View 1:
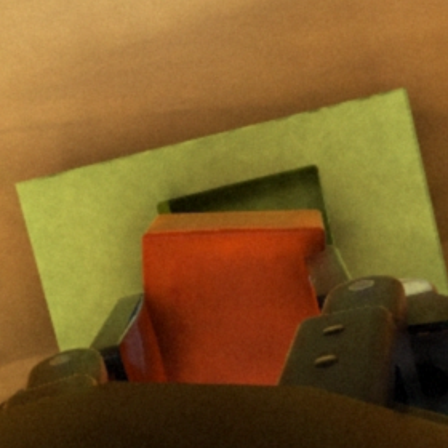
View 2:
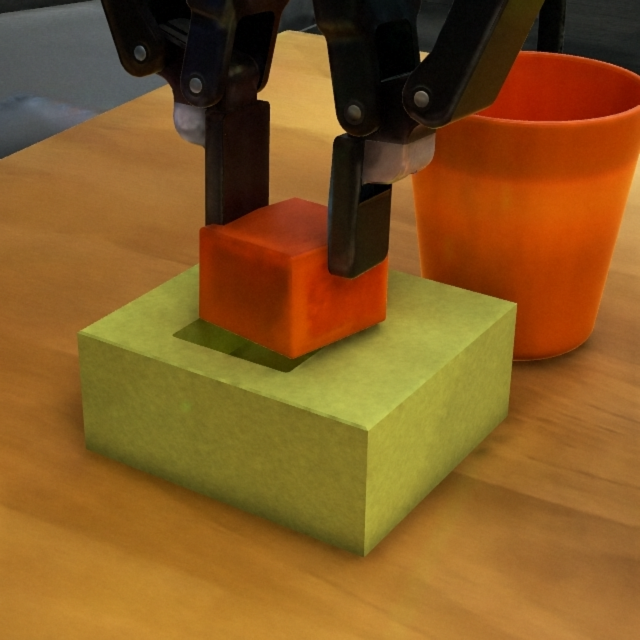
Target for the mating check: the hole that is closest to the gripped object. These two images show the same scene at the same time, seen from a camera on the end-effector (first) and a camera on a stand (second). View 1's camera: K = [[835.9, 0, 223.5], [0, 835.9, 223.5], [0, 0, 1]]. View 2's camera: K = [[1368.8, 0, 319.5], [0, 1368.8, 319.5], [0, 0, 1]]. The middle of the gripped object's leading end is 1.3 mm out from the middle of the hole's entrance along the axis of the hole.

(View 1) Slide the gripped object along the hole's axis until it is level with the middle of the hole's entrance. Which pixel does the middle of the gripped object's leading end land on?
(240, 288)
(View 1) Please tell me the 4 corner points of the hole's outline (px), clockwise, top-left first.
(154, 202), (316, 163), (353, 323), (193, 357)
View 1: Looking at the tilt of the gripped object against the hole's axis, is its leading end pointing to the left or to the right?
Left
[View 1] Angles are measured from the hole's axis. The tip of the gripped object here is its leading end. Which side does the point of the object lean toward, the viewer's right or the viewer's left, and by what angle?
The viewer's left, 2°
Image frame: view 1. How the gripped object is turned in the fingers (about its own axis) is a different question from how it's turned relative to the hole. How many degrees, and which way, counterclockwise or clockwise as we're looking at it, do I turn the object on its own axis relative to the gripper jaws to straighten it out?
13 degrees counterclockwise
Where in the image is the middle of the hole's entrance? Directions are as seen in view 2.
(268, 327)
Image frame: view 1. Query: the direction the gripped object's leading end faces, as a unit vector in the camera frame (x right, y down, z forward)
[0.05, -0.15, 0.99]
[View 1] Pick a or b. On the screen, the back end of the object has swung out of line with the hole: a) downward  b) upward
a
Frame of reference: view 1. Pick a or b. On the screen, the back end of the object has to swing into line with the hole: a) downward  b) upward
b
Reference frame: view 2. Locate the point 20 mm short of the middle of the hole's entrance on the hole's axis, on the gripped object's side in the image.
(267, 260)
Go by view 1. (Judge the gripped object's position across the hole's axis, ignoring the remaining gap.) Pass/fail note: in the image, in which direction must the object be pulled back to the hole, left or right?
Right
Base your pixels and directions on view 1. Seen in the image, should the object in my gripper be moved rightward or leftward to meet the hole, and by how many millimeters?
Rightward, 3 mm
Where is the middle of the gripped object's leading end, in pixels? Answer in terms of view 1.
(240, 289)
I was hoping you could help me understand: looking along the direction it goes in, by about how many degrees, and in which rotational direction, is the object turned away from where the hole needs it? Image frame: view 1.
12° clockwise
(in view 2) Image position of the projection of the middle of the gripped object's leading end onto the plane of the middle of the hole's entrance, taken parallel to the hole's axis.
(292, 324)
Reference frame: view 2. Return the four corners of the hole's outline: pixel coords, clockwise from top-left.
(170, 335), (250, 286), (362, 319), (287, 373)
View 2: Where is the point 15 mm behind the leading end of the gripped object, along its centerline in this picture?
(292, 269)
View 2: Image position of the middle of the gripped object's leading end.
(292, 319)
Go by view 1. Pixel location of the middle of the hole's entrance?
(254, 262)
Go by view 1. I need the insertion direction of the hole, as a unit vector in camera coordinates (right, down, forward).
[0.08, -0.12, 0.99]
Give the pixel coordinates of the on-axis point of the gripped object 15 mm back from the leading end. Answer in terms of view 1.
(238, 305)
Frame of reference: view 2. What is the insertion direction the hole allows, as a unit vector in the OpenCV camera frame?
[-0.01, 0.89, 0.45]
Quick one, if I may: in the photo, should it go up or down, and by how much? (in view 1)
Up, 6 mm
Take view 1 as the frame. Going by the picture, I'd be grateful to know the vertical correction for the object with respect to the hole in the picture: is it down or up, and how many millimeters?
Up, 6 mm
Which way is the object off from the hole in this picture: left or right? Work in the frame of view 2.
right
